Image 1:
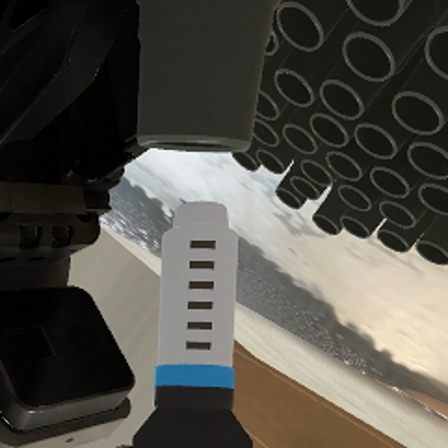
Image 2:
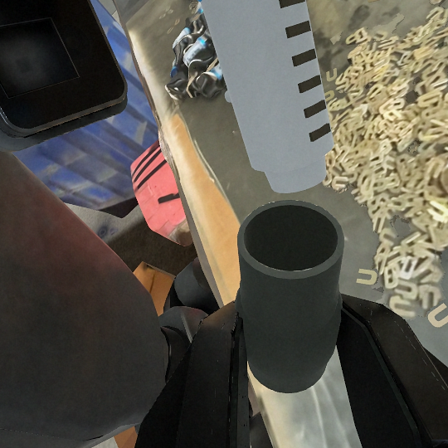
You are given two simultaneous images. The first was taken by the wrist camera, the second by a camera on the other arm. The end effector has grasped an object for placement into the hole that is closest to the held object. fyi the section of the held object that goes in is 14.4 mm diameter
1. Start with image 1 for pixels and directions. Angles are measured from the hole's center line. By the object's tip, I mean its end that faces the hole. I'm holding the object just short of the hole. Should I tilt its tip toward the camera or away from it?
Toward the camera.
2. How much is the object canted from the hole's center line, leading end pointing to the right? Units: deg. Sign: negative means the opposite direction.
-3
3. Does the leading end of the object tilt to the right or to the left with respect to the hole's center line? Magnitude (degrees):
left, 3°
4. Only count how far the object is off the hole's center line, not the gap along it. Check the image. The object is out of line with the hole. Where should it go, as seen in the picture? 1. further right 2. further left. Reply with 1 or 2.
2
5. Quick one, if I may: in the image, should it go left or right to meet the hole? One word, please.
left
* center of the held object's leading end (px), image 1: (201, 211)
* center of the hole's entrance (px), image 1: (192, 146)
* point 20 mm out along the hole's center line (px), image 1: (182, 259)
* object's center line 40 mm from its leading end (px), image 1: (192, 418)
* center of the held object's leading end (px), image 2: (298, 180)
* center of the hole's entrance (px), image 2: (290, 233)
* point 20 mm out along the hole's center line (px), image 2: (291, 142)
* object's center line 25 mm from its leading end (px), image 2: (259, 25)
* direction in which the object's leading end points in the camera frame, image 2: [0.27, 0.84, 0.46]
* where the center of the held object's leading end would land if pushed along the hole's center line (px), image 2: (297, 225)
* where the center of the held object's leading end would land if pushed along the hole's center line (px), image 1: (207, 147)
